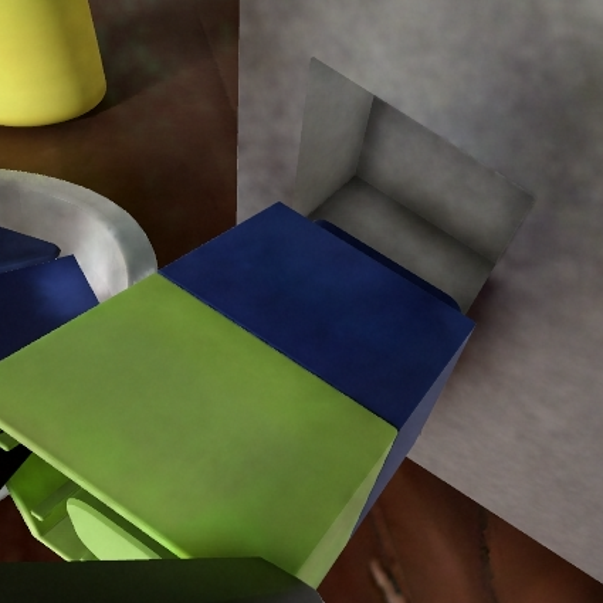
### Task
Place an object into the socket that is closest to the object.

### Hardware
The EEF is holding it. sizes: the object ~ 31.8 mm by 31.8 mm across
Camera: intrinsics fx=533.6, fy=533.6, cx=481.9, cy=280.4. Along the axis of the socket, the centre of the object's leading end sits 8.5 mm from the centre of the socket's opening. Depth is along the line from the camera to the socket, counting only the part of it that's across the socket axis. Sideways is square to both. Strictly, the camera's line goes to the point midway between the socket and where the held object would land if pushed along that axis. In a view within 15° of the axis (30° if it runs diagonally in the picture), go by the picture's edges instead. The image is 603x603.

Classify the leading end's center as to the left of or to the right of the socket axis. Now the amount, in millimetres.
right, 7.9 mm
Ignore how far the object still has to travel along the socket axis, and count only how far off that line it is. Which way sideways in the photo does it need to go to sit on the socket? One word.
left
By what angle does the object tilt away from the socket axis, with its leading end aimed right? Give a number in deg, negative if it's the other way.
4
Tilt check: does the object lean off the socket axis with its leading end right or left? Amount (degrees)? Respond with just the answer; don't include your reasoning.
right, 4°
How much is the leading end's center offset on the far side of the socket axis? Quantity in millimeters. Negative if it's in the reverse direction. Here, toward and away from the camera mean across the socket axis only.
11.8
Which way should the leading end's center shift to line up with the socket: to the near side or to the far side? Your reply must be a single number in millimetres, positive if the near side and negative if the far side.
11.8
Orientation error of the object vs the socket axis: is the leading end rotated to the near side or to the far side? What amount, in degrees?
far side, 6°
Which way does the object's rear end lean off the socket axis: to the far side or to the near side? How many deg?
near side, 6°
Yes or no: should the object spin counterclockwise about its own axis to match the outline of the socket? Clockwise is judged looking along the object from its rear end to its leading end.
no
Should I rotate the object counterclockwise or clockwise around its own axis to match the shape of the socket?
clockwise
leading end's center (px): x=371, y=317
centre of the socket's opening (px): x=392, y=215
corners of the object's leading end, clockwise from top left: x=313, y=209, x=469, y=305, x=420, y=407, x=293, y=326
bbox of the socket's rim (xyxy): [289, 55, 536, 334]
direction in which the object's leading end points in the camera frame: [0.40, -0.51, 0.76]
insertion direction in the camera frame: [0.41, -0.61, 0.68]
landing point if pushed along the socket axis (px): x=398, y=284
